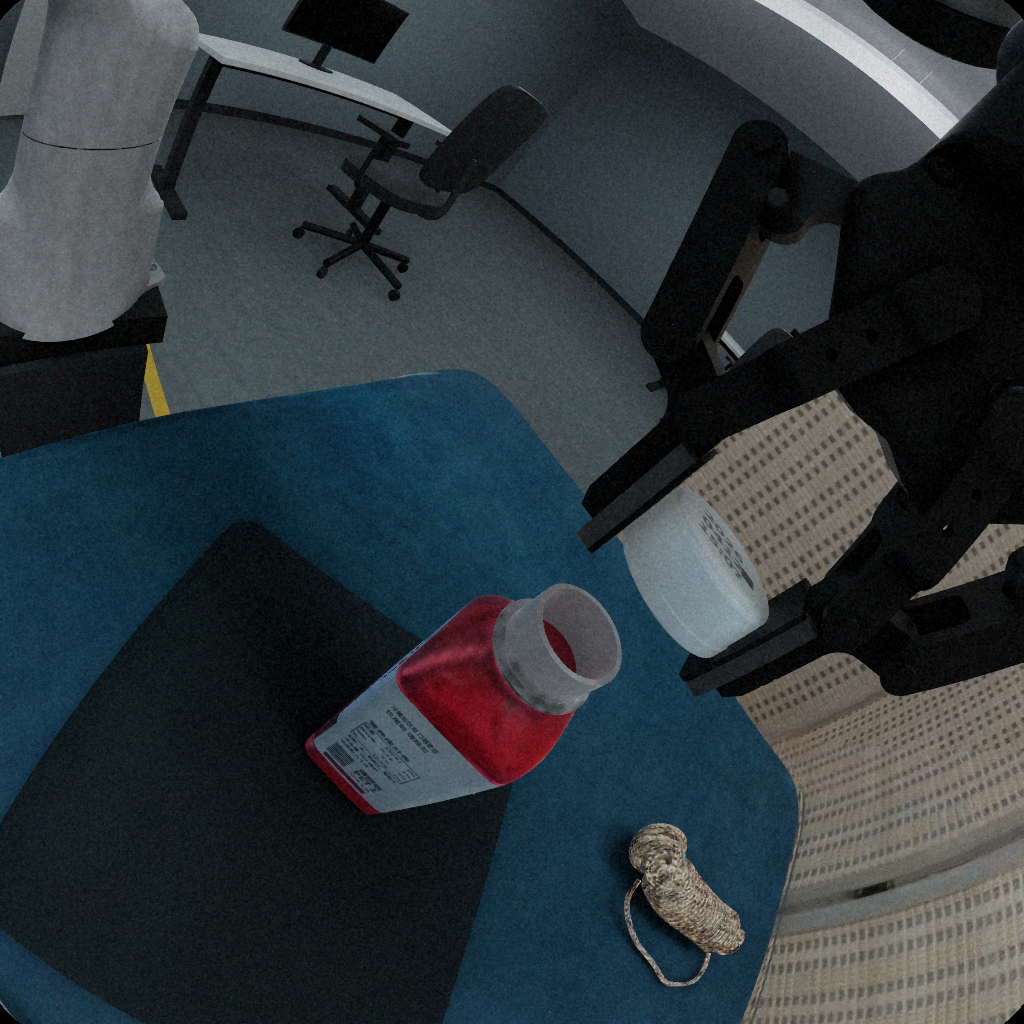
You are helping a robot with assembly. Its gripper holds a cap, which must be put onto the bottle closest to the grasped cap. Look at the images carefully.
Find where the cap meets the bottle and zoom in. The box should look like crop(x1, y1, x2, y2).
crop(480, 430, 840, 790)
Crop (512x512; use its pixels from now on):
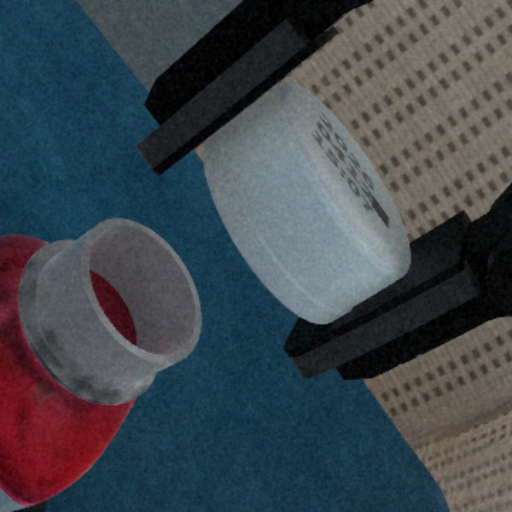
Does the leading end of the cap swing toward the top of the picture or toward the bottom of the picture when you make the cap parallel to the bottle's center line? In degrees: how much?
Up, 0.7°
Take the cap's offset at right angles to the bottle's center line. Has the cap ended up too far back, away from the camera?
No
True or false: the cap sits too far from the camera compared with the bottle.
False
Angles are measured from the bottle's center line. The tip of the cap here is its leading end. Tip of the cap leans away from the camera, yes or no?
No
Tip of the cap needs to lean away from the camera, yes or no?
Yes
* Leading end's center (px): (275, 224)
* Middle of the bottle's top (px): (146, 287)
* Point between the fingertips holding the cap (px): (259, 231)
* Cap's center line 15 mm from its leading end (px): (343, 178)
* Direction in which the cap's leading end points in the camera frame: [-0.64, 0.58, 0.50]
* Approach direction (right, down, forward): [-0.58, 0.56, 0.59]
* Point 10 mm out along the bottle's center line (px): (179, 267)
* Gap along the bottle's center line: 34.4 mm
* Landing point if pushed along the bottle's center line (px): (147, 303)
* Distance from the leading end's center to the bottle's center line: 3.9 mm
